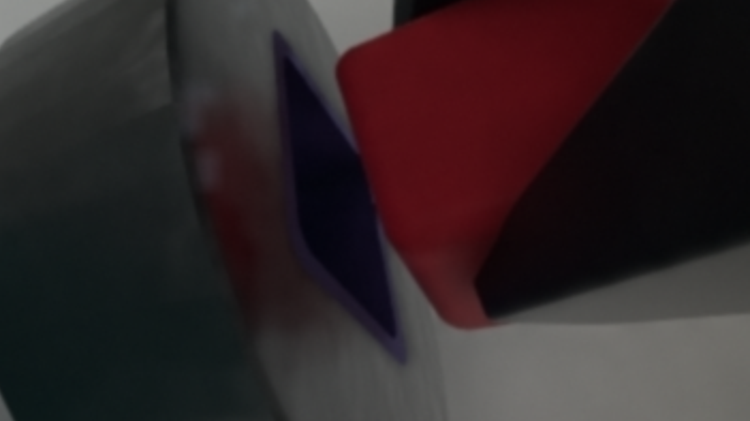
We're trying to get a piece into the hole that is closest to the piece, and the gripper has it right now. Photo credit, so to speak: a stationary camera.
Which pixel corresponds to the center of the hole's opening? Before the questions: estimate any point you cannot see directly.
(340, 195)

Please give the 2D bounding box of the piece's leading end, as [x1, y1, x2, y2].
[324, 52, 446, 337]

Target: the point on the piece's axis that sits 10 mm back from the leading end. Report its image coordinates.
(489, 166)

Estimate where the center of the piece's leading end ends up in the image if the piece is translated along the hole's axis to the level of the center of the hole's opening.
(341, 206)

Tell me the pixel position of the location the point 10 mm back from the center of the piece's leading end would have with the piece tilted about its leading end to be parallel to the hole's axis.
(490, 170)

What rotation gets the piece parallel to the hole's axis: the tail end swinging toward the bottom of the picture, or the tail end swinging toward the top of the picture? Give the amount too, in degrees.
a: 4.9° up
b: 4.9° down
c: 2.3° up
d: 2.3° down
d

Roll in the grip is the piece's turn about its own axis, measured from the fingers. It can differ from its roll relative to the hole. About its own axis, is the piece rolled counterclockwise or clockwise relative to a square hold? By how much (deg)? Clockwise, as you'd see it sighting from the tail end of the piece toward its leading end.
1.2° counterclockwise

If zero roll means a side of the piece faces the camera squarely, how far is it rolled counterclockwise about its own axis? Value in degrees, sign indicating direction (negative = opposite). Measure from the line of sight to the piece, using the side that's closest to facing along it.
-30.6

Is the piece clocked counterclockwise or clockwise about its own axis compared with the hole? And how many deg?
3.0° counterclockwise

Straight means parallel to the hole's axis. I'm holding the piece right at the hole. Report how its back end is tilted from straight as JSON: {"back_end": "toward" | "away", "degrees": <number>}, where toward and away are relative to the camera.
{"back_end": "away", "degrees": 5.0}

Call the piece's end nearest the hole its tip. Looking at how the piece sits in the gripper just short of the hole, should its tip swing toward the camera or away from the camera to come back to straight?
Its tip should swing 5.0° away from the camera.
